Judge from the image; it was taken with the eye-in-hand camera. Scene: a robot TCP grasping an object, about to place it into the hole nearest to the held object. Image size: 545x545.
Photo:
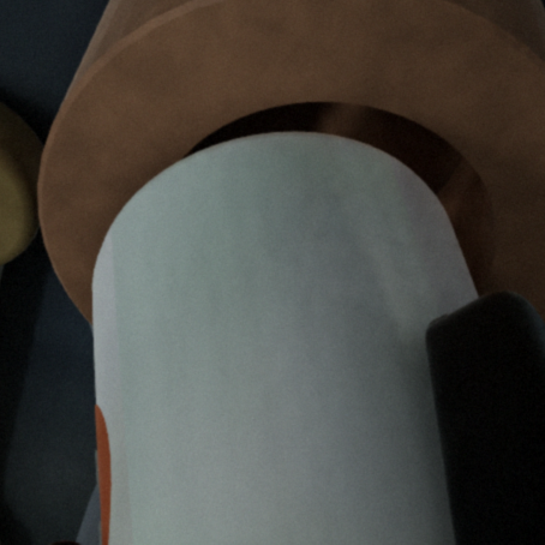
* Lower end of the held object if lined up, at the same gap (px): (325, 285)
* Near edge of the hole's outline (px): (337, 102)
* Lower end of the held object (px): (278, 272)
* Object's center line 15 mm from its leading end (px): (302, 389)
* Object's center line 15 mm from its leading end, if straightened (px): (268, 392)
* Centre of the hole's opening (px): (326, 249)
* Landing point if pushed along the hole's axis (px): (281, 236)
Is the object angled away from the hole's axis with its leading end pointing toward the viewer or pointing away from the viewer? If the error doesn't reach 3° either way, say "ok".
ok
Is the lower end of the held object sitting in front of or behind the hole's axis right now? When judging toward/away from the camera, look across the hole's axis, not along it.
In front
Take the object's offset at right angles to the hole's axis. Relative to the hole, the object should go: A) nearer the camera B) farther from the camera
B
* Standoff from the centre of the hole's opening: 5.4 mm
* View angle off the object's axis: 42°
